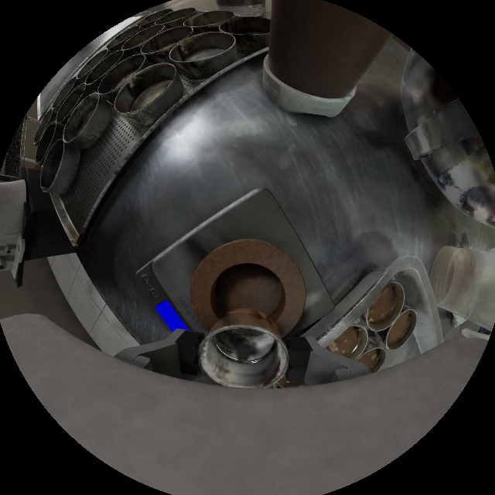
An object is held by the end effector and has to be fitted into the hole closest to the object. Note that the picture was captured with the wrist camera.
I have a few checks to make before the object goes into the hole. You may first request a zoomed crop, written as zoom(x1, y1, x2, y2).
zoom(160, 240, 340, 420)
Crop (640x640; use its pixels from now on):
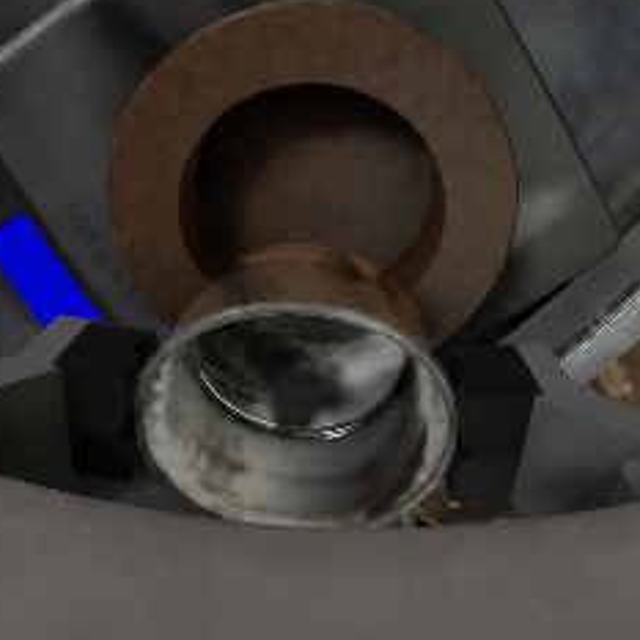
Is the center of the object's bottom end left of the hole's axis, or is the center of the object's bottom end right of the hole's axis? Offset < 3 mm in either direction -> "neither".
neither
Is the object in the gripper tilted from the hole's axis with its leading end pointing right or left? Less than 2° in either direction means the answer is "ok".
ok
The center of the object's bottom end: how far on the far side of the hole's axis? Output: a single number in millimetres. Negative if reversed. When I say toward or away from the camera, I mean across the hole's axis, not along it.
21.3
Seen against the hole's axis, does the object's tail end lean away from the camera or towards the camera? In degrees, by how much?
1.2° towards
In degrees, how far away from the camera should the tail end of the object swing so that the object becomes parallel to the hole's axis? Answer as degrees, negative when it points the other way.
1.2
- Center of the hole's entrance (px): (311,215)
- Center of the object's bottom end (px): (300,347)
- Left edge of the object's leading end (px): (180,334)
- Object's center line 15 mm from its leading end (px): (296,402)
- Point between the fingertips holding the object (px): (299,379)
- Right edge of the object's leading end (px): (419,352)
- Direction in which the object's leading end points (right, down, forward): [0.02, -0.07, 1.00]
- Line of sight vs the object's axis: 32.8°
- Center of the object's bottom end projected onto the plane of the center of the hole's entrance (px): (301,328)
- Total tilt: 1.3°
